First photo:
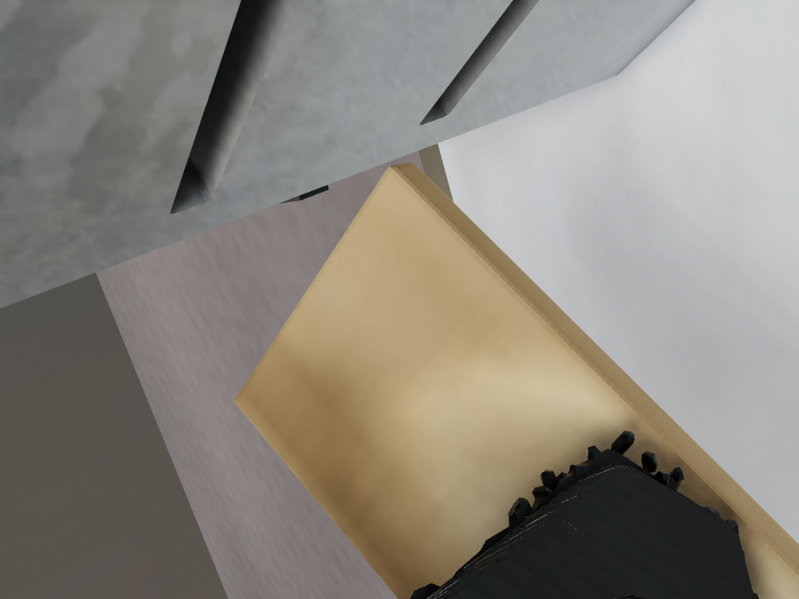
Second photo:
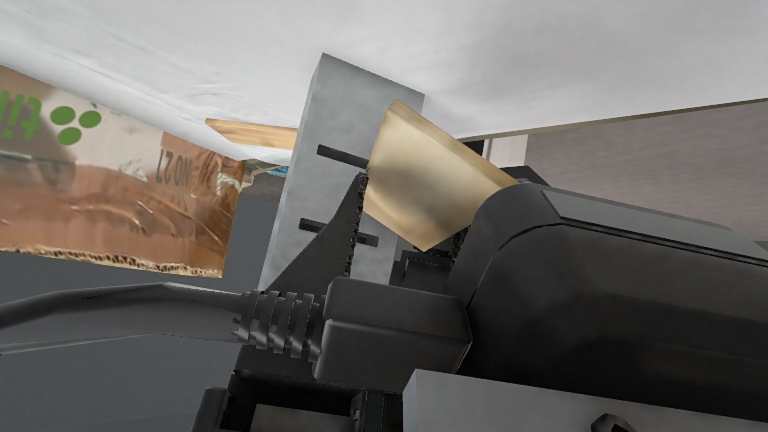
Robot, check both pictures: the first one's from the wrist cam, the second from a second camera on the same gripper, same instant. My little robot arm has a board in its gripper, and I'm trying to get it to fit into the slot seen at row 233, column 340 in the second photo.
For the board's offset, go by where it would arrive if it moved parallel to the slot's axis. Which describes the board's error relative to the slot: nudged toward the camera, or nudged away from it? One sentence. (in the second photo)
It's nudged away from the camera.
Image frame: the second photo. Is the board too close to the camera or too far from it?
Too far
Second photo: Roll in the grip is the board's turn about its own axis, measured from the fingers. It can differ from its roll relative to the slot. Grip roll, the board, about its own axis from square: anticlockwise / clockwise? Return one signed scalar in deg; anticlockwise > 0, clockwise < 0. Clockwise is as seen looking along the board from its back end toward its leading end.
-23
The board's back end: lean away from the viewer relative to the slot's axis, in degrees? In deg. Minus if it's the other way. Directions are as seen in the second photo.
-9
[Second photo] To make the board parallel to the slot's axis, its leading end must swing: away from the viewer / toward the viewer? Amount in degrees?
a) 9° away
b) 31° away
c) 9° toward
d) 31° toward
c
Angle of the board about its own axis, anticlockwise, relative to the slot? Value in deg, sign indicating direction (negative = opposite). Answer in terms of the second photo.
-23
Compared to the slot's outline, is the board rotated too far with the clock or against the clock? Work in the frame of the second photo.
with
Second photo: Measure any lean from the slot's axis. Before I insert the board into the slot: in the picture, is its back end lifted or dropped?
Lifted
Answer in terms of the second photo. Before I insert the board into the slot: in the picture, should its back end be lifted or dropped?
Dropped
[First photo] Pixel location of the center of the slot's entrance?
(227, 111)
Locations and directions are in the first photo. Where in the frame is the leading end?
(314, 291)
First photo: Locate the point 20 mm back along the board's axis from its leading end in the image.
(410, 396)
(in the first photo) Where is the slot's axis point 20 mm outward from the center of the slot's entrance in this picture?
(314, 262)
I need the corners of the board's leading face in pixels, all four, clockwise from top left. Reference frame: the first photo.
(387, 163), (413, 159), (257, 389), (230, 401)
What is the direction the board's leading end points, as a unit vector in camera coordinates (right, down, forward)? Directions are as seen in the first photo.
[-0.66, -0.70, 0.26]
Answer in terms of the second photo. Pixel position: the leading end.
(391, 224)
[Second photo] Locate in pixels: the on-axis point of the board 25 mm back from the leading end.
(401, 212)
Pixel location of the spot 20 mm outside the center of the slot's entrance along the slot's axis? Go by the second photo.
(350, 231)
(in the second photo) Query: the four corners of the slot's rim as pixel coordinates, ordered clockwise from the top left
(300, 217), (379, 236), (377, 247), (298, 228)
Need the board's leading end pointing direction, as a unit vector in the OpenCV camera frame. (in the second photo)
[-0.18, 0.26, 0.95]
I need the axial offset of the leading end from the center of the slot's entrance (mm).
18.0
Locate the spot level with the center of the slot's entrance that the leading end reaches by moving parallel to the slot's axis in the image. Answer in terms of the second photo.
(379, 226)
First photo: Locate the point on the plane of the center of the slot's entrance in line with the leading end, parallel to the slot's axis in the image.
(251, 182)
